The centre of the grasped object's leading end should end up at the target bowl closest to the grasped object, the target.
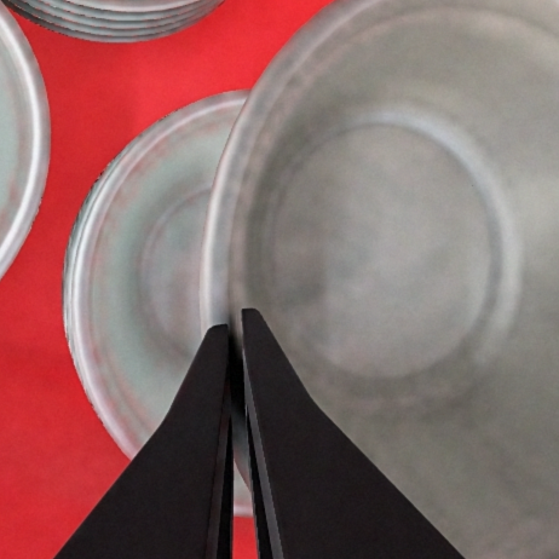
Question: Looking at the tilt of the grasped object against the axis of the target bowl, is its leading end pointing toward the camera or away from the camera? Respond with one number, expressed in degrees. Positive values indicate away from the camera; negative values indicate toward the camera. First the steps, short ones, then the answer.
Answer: If it were straight, the grasped object would be seen about 34° from end-on
It's seen about 33° from end-on
Its back end leans 34 - 33 = 1° toward the camera, so its leading end points away from the camera
=> +1

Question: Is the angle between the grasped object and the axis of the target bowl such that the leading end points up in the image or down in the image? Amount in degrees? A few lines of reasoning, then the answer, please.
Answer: Leading end at [384, 247]
50 mm back along its center line: [506, 270]
If it were straight, that would be at [509, 252]
The difference has a component of 17.8 px down in the image
At about 4.45 px/mm, that's 17.8 / 4.45 = 4.0 mm
Its back end leans asin(4.0 / 50) = 5° that way, so its leading end points up in the image
=> 5° up

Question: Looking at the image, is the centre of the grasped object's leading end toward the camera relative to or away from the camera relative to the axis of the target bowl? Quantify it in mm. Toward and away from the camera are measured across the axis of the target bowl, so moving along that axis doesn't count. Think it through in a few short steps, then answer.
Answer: Leading end at [384, 247], target bowl at [281, 284]
Gap along the axis ≈ 36.2 mm
Pushed straight in, it lands at [329, 245]
Its miss has a component of 45.1 px away from the camera
Scale that way ≈ 2.46 px/mm
Offset = 45.1 / 2.46 = 18.3 mm
=> 18.3 mm away

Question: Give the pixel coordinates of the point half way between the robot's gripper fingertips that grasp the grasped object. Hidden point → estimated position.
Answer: [235, 339]

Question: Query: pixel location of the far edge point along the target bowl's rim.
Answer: [440, 301]

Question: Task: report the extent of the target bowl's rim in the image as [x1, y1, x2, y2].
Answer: [91, 102, 438, 496]
